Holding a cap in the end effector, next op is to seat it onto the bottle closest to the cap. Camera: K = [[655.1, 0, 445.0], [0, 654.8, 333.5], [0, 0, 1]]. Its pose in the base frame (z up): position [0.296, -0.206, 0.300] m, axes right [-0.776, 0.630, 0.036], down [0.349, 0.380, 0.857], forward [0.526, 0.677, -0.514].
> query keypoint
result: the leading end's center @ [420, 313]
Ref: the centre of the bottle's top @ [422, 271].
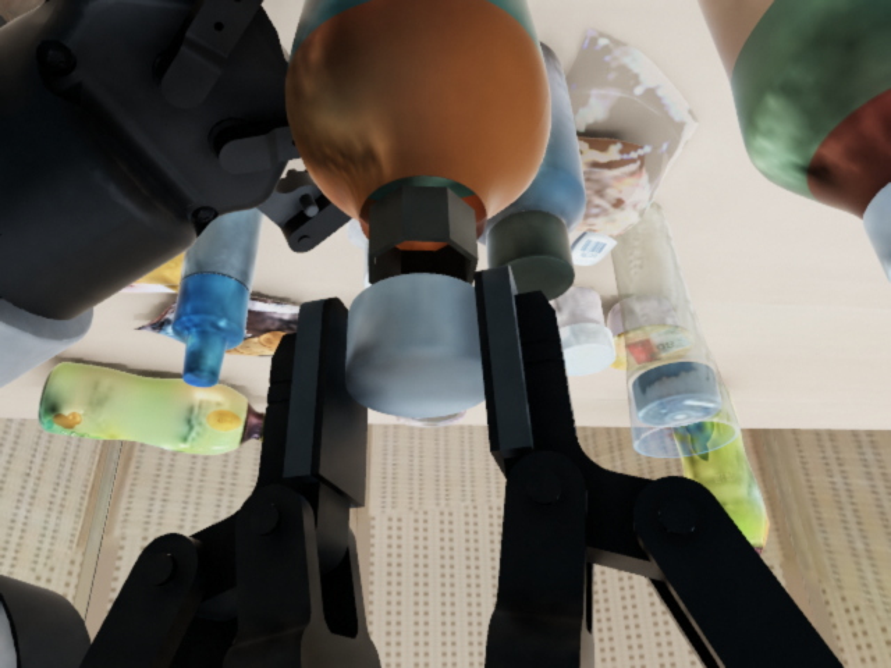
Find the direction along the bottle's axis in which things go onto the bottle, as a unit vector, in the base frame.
[0.00, 0.00, -1.00]
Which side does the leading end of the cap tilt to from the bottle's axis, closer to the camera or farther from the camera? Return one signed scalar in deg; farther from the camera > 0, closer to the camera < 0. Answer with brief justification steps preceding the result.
Leading end at [420, 313]
10 mm back along its center line: [421, 356]
If it were straight, that would be at [421, 356]
The difference has a component of 0.1 px closer to the camera
At about 2.46 px/mm, that's 0.1 / 2.46 = 0.0 mm
Its tail end leans asin(0.0 / 10) = 0° that way
So: 0
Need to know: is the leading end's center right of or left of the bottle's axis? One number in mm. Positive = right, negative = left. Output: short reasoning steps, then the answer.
Leading end at [420, 313], bottle at [422, 271]
Gap along the axis ≈ 9.0 mm
Pushed straight on, it lands at [419, 278]
Its miss has a component of 2.5 px left
Scale that way ≈ 4.73 px/mm
Offset = 2.5 / 4.73 = 0.5 mm
So: -0.5
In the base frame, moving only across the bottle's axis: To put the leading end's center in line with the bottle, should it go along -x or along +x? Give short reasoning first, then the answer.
Move right ≈ 0.5 mm, along [-0.76, 0.65, 0.00]
Move farther from the camera ≈ -2.3 mm, along [0.65, 0.76, 0.00]
x: 0.5 × -0.76 + -2.3 × 0.65 = -1.9 mm
So: -x
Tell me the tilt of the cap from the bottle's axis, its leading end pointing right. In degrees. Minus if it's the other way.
0
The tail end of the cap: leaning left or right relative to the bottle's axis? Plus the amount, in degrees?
0°
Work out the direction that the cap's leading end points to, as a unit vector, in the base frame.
[0.01, 0.00, -1.00]
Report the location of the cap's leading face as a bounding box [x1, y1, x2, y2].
[348, 270, 492, 349]
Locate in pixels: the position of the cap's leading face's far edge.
[421, 349]
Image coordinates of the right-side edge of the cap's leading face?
[492, 312]
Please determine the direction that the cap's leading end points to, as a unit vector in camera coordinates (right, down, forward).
[-0.04, -0.85, 0.52]
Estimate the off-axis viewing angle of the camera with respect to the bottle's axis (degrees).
54
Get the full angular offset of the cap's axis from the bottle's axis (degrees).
0
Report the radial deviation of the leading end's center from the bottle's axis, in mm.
2.4
